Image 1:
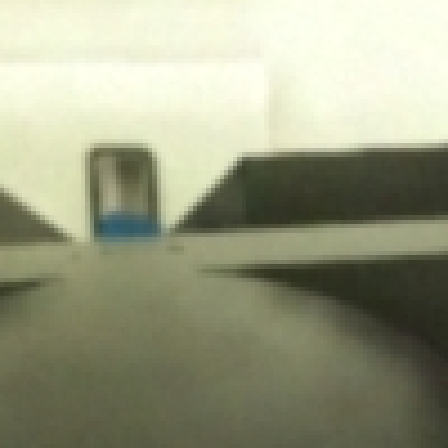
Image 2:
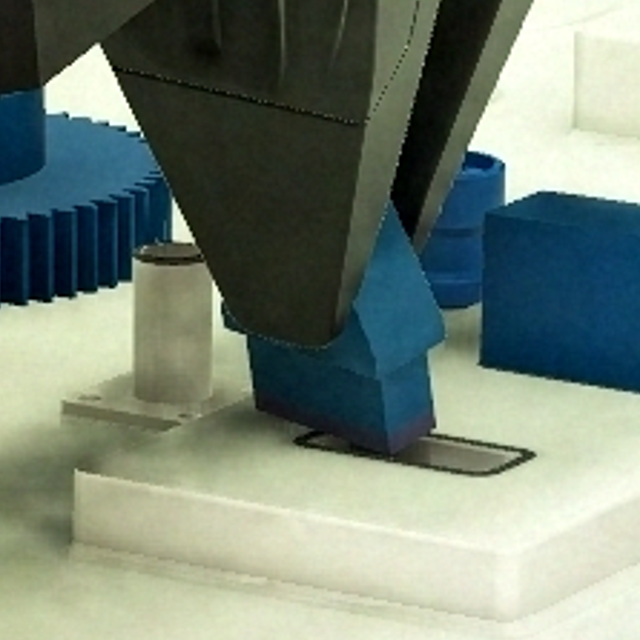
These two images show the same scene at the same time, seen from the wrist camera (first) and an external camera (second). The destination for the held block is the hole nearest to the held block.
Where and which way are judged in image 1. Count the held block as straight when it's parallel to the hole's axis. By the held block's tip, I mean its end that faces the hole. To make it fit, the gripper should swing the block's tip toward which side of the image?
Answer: Right
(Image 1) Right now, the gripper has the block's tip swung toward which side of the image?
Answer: Left
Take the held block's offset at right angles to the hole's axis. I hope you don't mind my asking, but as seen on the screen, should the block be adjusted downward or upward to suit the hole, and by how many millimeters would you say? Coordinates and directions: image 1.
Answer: Upward, 8 mm
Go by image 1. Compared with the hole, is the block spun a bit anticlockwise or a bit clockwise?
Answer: clockwise
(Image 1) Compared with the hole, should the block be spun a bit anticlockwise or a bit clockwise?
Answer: anticlockwise
